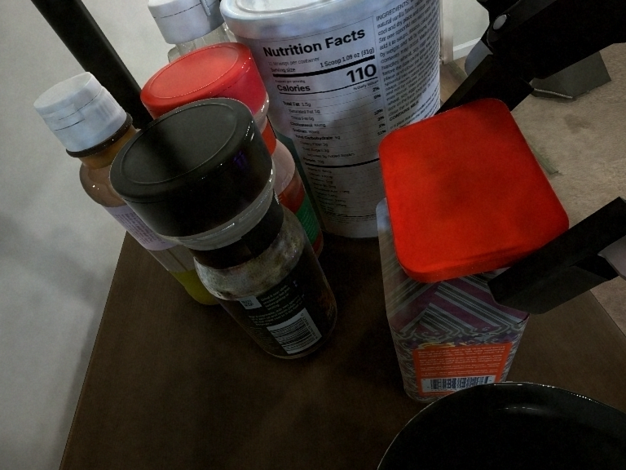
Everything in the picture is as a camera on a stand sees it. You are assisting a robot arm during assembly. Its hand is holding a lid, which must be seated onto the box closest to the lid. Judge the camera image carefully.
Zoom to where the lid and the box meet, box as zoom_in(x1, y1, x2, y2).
zoom_in(246, 0, 626, 380)
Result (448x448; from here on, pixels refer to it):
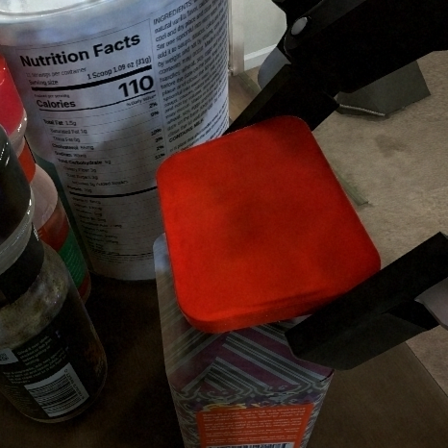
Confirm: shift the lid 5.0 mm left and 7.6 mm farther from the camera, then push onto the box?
No. That move goes the wrong way. Tilt the lid's upper end 9 degrees right and 6 degrees farther from the camera, pivoting on its bottom. Move the lid 5.0 mm left and 7.6 mm closer to the camera. Then push it straight on.
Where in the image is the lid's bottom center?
[249, 223]
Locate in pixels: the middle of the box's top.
[230, 293]
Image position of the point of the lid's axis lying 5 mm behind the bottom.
[246, 211]
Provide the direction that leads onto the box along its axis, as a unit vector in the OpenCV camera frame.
[0.27, 0.62, 0.74]
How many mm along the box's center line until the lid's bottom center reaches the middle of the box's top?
22.7 mm
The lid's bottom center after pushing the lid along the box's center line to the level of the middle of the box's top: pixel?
[247, 274]
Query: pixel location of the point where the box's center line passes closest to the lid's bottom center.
[229, 243]
